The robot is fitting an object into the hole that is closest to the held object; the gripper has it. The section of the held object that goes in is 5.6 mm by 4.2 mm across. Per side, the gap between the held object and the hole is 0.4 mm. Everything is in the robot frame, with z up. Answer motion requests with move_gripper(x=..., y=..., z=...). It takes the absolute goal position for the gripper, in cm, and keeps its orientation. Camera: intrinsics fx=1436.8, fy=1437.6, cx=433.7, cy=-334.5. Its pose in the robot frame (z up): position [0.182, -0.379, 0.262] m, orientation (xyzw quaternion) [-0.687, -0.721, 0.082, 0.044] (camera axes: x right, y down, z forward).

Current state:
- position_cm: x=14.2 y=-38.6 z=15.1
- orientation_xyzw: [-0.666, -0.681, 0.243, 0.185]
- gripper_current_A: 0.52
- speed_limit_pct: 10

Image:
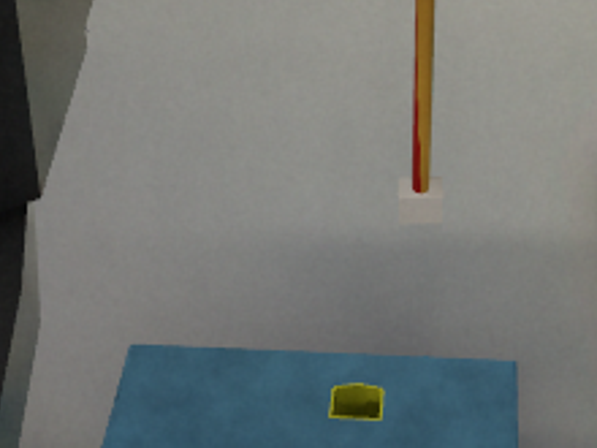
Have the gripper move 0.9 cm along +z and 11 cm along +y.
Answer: move_gripper(x=14.2, y=-27.6, z=16.0)

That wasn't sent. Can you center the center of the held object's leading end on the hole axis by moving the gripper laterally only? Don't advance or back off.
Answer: move_gripper(x=14.2, y=-39.4, z=15.1)
